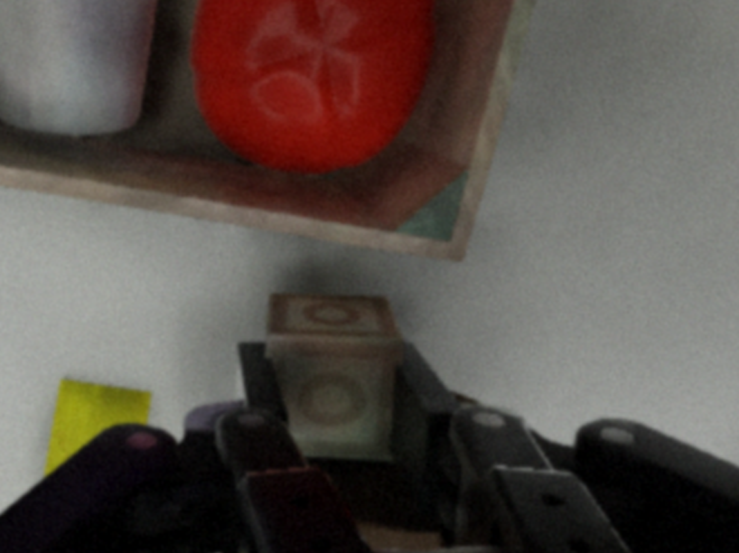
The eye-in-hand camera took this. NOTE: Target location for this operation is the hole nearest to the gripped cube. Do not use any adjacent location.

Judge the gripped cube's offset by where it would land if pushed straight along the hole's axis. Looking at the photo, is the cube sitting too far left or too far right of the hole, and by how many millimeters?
Too far left, 14.4 mm
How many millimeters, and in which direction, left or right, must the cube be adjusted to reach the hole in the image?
14.4 mm, right
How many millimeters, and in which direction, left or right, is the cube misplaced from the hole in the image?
14.4 mm, left
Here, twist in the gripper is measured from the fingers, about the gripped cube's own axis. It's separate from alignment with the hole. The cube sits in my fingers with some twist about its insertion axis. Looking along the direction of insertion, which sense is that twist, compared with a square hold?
Clockwise
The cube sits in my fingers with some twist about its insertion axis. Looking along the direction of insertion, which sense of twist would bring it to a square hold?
Counterclockwise
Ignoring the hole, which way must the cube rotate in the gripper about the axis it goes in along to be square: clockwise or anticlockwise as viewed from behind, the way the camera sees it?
anticlockwise
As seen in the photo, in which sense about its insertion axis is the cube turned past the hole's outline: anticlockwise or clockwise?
clockwise
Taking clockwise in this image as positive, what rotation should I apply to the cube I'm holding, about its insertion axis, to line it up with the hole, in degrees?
-7°
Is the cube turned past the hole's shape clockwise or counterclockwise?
clockwise
